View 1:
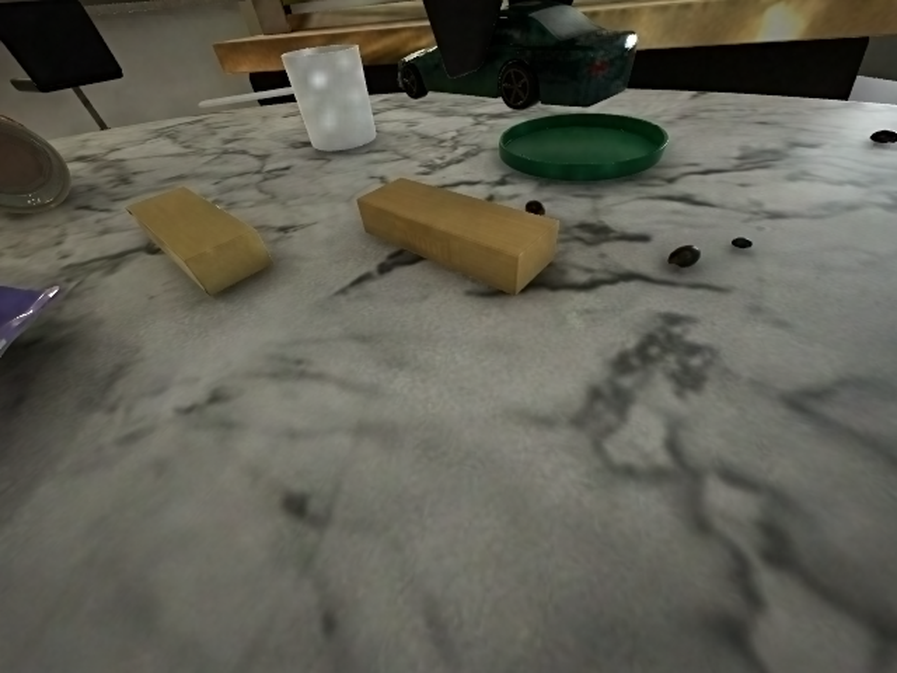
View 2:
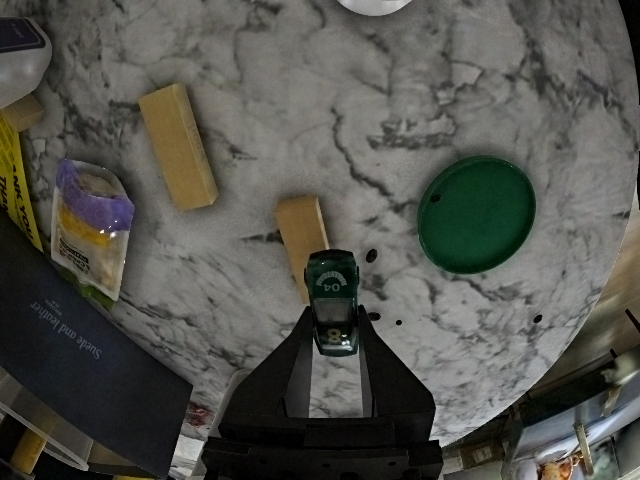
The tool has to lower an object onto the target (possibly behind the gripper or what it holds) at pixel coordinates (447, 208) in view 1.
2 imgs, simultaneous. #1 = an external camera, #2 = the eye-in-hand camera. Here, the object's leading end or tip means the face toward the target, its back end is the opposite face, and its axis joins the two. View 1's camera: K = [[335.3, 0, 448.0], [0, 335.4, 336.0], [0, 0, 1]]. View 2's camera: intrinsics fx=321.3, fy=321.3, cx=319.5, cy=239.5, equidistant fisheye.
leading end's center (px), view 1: (484, 94)
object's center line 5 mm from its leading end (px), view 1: (484, 74)
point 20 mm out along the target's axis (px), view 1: (442, 146)
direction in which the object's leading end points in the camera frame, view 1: [0.10, 0.69, 0.72]
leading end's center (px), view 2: (334, 295)
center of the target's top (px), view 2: (308, 260)
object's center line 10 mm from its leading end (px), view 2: (334, 308)
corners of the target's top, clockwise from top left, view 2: (272, 211), (315, 203), (339, 300), (303, 304)
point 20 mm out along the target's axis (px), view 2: (306, 280)
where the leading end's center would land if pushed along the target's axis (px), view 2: (334, 263)
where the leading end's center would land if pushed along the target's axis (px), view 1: (484, 195)
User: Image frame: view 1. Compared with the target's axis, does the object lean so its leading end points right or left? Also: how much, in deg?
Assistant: 1 deg right
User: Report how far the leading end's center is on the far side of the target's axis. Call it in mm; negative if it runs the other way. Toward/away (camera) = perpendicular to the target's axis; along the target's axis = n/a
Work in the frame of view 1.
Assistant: 9
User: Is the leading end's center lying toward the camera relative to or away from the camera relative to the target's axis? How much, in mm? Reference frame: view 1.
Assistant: 9 mm away
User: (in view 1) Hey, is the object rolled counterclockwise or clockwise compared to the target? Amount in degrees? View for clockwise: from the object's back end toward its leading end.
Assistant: 6 deg clockwise
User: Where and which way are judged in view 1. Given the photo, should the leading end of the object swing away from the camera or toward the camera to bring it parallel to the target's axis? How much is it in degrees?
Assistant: 0 deg
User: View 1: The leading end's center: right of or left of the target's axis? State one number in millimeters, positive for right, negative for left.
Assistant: 14
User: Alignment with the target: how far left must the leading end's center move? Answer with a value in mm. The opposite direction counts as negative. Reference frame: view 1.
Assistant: 14
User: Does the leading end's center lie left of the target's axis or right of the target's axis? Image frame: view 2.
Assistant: right
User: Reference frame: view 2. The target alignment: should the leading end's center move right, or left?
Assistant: left
